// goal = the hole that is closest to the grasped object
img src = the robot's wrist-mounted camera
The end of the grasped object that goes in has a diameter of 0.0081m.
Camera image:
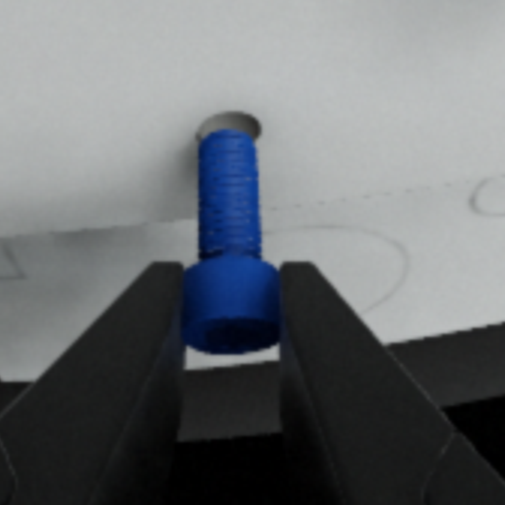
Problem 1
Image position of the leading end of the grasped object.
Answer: (227, 147)

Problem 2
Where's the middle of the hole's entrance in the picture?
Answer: (228, 133)

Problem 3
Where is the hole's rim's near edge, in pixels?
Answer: (226, 113)

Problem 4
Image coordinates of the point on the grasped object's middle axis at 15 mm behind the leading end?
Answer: (229, 241)

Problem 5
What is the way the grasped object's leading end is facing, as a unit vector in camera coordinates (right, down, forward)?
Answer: [0.02, -0.76, 0.65]

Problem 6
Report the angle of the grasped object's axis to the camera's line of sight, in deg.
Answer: 53

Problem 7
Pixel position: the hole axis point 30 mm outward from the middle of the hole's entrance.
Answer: (254, 330)

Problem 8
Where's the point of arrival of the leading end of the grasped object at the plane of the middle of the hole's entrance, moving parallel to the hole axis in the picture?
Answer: (225, 133)

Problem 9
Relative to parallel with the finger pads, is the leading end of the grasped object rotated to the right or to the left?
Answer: Left

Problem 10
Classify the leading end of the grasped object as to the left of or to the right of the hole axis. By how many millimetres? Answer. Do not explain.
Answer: 0 mm

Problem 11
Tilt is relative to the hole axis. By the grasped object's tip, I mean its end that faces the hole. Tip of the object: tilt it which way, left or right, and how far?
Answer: 5° to the left

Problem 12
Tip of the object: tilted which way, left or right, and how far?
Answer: 5° to the right

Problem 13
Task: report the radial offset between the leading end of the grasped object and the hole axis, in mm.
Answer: 0
